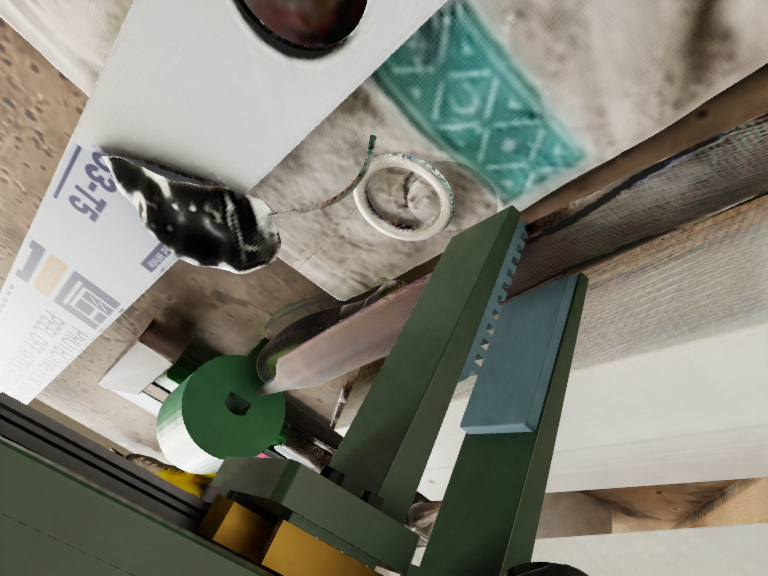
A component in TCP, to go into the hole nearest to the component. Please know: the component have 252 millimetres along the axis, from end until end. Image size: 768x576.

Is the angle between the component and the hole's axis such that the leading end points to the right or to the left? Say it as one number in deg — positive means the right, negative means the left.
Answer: 1
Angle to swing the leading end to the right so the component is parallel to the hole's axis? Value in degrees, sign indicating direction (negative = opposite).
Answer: -1
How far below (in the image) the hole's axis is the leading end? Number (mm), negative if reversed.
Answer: -2.6
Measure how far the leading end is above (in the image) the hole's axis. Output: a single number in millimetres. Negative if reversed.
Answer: 2.6
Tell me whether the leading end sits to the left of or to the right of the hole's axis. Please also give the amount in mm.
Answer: 3.9 mm right
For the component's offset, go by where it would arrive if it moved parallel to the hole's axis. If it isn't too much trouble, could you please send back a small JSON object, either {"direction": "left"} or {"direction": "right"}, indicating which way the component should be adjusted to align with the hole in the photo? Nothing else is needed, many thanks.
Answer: {"direction": "left"}
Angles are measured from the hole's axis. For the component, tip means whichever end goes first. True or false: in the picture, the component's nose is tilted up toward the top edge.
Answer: True
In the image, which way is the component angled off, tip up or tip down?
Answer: Tip up
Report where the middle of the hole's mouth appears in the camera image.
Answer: [236, 405]
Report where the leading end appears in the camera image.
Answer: [257, 393]
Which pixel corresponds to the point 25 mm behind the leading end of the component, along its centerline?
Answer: [276, 385]
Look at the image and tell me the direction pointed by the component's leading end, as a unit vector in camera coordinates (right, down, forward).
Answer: [-0.57, 0.33, 0.75]
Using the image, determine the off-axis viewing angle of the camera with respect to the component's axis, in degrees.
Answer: 23
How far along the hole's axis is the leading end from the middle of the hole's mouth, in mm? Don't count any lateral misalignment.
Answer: 18.3 mm
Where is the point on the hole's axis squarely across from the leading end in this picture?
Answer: [249, 397]
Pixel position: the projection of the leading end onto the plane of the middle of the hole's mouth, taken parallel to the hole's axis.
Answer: [244, 401]
